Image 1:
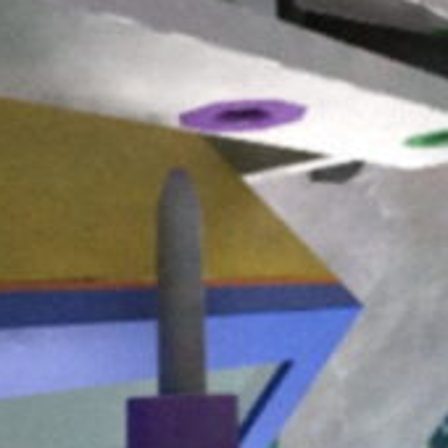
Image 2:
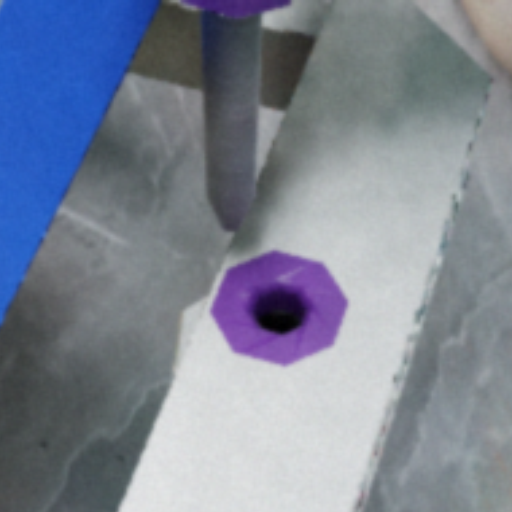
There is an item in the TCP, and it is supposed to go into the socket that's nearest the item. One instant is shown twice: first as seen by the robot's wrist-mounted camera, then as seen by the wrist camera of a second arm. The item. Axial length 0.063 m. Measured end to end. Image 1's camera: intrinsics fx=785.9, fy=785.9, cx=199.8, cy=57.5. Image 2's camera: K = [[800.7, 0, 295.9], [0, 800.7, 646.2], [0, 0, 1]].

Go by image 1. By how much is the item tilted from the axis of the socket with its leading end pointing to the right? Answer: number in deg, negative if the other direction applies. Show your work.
Leading end at [177, 168]
30 mm back along its center line: [182, 412]
If it were straight, that would be at [190, 410]
The difference has a component of 6.1 px to the left
At about 8.24 px/mm, that's 6.1 / 8.24 = 0.7 mm
Its rear end leans asin(0.7 / 30) = 1° that way, so its leading end points to the right
=> 1

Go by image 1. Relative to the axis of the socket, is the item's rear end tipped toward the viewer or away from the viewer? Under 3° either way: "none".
toward

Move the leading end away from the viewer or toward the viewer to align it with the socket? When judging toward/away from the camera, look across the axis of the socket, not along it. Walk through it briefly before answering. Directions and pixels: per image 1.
Image 1: leading end at [177, 168], socket at [242, 117]
Image 2: leading end at [230, 226], socket at [279, 306]
Let g be the gap along the axis, d the offset away from image 1's camera, and s the offset to the right in image 1
s ≈ -9.2 mm
In image 1 it looks 6.3 mm out along the axis: 0.97 g + 0.24 d + 0.01 s = 6.3
In image 2 it looks -6.0 mm across the axis (right is positive): -0.88 d + 0.48 s = -6.0
Solving: g = 6.1 mm, d = 1.8 mm
=> toward

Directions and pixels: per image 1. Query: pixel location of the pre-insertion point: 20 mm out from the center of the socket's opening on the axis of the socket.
[254, 269]

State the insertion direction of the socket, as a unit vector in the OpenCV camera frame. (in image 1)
[-0.06, -0.95, 0.32]

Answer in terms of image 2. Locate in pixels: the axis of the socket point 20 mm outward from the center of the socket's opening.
[277, 177]

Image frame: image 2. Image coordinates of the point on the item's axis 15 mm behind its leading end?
[231, 109]

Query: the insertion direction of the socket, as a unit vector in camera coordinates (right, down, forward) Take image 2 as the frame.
[-0.01, 0.29, 0.96]

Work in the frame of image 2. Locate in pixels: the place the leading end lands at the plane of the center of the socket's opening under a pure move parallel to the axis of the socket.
[233, 262]

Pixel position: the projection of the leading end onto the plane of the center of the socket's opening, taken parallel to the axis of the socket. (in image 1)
[175, 124]

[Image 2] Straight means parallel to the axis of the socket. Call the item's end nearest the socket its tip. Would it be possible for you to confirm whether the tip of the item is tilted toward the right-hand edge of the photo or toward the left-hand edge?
It is tilted toward the left-hand edge.

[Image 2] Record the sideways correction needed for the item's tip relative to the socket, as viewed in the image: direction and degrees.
Right, 4°
